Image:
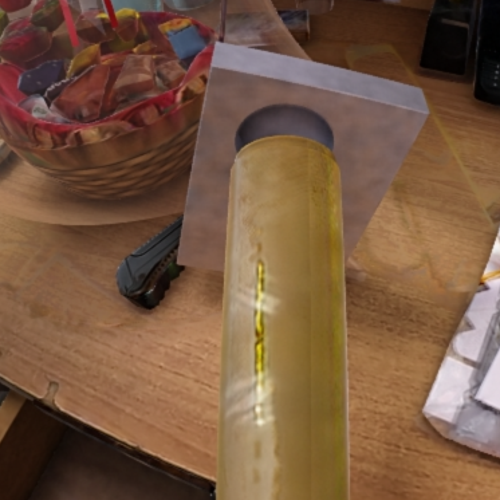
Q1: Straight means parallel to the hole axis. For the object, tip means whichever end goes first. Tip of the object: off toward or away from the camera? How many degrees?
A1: Toward, 15°

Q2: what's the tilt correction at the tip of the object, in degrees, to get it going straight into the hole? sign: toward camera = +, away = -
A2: -15°

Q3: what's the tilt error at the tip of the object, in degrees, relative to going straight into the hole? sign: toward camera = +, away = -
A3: +15°

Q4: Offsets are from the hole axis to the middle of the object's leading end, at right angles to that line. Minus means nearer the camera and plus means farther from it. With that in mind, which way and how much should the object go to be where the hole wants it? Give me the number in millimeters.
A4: +19.0 mm
